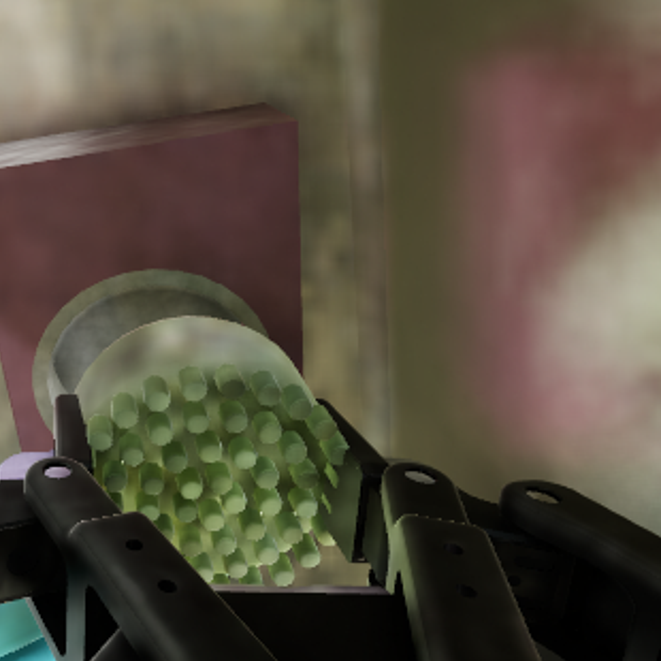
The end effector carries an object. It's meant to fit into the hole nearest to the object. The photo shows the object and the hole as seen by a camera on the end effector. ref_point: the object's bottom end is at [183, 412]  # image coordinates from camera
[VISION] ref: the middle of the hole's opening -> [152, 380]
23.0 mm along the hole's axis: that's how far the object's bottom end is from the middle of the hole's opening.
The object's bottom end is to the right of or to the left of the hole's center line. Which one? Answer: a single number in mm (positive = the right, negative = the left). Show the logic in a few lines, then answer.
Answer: Leading end at [183, 412], hole at [152, 380]
Gap along the axis ≈ 23.0 mm
Pushed straight in, it lands at [172, 367]
Its miss has a component of 22.3 px to the right
Scale that way ≈ 3.37 px/mm
Offset = 22.3 / 3.37 = 6.6 mm
Answer: 6.6

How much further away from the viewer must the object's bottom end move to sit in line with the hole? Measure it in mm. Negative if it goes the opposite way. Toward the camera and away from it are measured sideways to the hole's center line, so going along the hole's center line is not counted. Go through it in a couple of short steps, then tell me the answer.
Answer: Leading end at [183, 412], hole at [152, 380]
Gap along the axis ≈ 23.0 mm
Pushed straight in, it lands at [172, 367]
Its miss has a component of 9.0 px toward the viewer
Scale that way ≈ 2.88 px/mm
Offset = 9.0 / 2.88 = 3.1 mm
Answer: 3.1

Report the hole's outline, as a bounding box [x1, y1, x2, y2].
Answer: [47, 284, 257, 465]

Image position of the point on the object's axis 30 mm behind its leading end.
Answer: [205, 490]

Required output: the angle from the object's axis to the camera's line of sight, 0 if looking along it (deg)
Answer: 36°

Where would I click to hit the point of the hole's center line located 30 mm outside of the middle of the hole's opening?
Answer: [164, 442]

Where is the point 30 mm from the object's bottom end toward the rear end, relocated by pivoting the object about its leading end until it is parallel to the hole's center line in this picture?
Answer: [203, 489]
